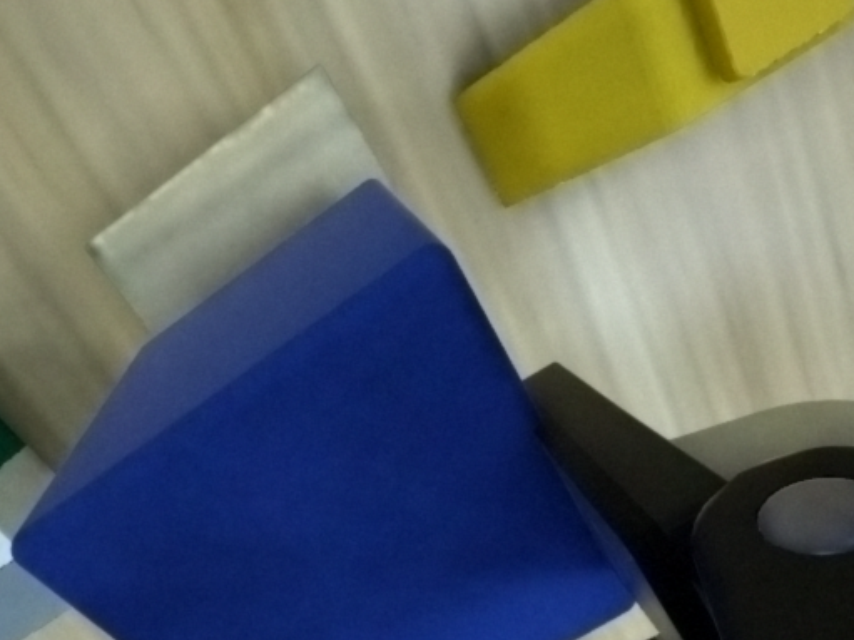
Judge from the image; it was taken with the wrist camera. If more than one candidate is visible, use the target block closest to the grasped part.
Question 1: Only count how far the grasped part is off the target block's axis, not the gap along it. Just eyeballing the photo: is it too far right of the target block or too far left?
It's too far right.
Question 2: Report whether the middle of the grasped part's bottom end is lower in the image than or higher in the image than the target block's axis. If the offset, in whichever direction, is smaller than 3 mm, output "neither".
Lower
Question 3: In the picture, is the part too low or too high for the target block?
It's too low in the picture.
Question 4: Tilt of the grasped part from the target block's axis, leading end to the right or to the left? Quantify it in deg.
0 degrees
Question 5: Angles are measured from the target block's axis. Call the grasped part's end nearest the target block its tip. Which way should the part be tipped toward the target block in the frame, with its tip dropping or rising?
dropping
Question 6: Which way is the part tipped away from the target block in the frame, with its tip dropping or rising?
rising
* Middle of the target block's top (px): (298,303)
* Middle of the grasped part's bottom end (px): (335,379)
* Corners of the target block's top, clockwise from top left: (67,232), (322,59), (495,363), (279,499)
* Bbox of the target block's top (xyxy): [67, 59, 495, 499]
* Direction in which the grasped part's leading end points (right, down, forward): [-0.13, -0.43, 0.90]
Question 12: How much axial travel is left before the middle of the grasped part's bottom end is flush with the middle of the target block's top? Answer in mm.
Hard to tell from nearly end-on: roughly 0 to 10 mm. A look from the side would help.
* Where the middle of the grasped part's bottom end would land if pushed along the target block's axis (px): (333,369)
